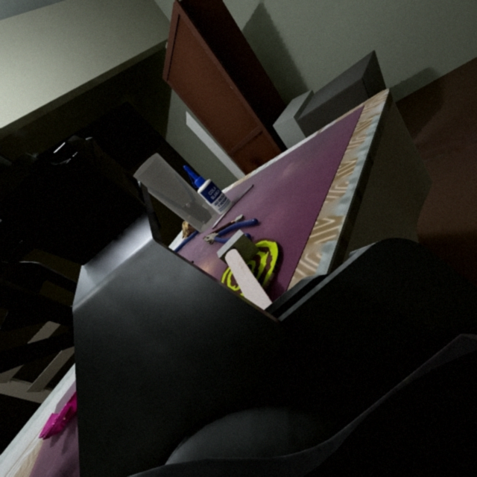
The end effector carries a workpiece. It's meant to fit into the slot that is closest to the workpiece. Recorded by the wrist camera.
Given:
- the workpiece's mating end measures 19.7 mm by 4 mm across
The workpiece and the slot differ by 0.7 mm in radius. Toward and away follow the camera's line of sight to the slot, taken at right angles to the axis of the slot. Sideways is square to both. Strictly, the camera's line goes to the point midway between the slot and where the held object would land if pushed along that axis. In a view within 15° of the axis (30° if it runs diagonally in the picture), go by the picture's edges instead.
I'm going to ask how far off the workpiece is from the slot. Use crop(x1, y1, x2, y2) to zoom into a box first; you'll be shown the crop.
crop(160, 210, 260, 310)
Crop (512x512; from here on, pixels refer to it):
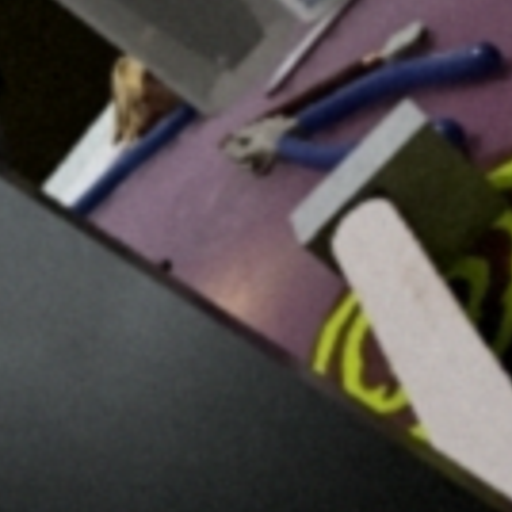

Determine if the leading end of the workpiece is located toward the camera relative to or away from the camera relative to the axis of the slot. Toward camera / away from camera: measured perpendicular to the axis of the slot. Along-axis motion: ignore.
toward

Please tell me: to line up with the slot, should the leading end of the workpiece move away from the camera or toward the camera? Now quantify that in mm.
away, 2.3 mm
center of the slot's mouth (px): (358, 218)
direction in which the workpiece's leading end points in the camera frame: [-0.32, -0.41, 0.86]
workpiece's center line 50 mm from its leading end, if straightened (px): (405, 300)
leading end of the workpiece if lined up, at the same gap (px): (360, 221)

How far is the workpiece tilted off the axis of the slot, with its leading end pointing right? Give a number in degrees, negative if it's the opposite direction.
0

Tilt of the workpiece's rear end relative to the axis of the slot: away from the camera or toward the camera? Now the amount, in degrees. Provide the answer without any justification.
away, 7°
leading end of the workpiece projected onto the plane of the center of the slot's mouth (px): (354, 212)
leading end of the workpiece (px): (356, 215)
